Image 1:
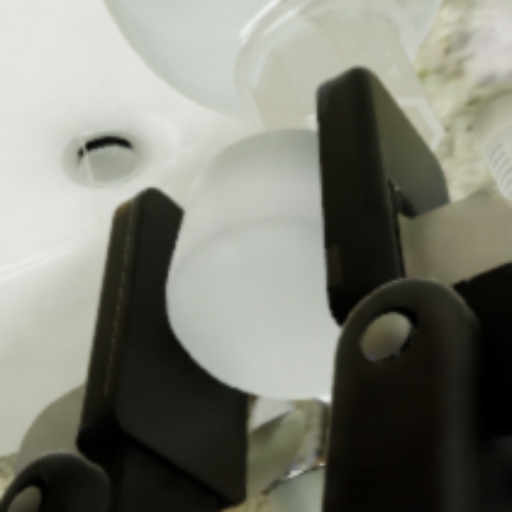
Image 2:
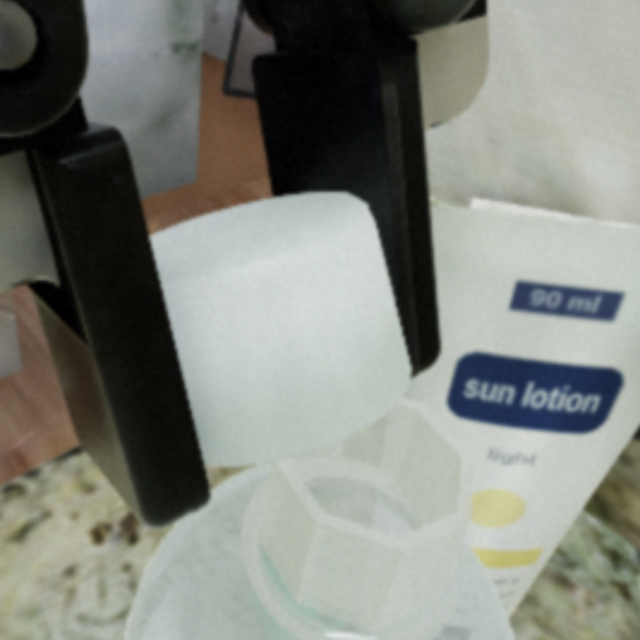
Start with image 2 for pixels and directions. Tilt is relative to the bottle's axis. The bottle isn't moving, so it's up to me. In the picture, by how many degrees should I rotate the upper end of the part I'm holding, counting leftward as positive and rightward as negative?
-23°

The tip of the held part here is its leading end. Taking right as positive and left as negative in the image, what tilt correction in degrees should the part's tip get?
-23°

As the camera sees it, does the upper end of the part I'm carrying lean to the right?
No

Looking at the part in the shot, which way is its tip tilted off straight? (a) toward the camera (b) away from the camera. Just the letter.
a

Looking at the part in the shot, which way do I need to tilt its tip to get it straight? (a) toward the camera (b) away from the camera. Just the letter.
b

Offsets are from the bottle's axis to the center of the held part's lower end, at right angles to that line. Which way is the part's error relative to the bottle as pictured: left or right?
Left

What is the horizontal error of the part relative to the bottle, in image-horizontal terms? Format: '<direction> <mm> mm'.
left 12.0 mm

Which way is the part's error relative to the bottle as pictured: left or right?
Left
